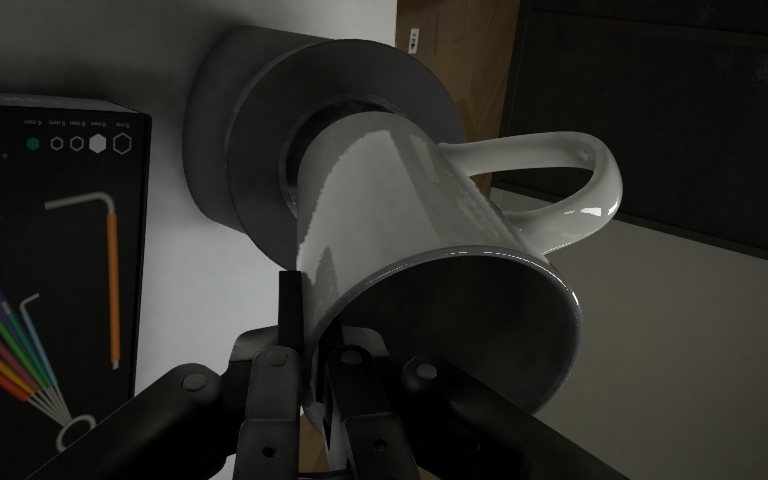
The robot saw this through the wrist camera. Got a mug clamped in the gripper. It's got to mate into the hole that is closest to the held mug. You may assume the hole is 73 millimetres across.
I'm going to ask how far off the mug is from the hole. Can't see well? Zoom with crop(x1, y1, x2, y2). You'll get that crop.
crop(170, 20, 600, 450)
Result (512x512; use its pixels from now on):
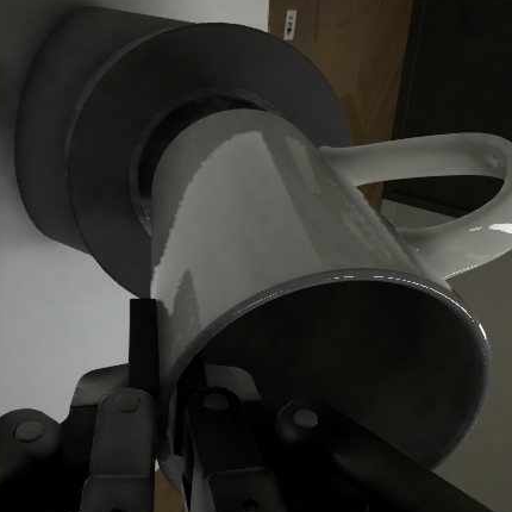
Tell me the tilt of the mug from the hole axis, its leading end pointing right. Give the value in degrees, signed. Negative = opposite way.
6
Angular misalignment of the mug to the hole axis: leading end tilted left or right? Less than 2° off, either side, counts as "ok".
right
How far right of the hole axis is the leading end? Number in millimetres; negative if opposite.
0.7
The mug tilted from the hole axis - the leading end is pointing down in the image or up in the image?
up
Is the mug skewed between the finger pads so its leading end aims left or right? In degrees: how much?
left, 1°
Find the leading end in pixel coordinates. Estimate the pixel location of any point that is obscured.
(238, 192)
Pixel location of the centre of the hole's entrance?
(219, 179)
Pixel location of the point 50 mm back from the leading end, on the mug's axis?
(263, 255)
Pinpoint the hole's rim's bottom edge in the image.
(221, 256)
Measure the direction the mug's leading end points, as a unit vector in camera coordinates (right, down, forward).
[-0.19, -0.52, 0.83]
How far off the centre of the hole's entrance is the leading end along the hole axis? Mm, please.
28.0 mm
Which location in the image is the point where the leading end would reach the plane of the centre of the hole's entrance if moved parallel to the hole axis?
(221, 178)
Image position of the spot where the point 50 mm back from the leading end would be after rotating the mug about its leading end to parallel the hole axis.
(278, 223)
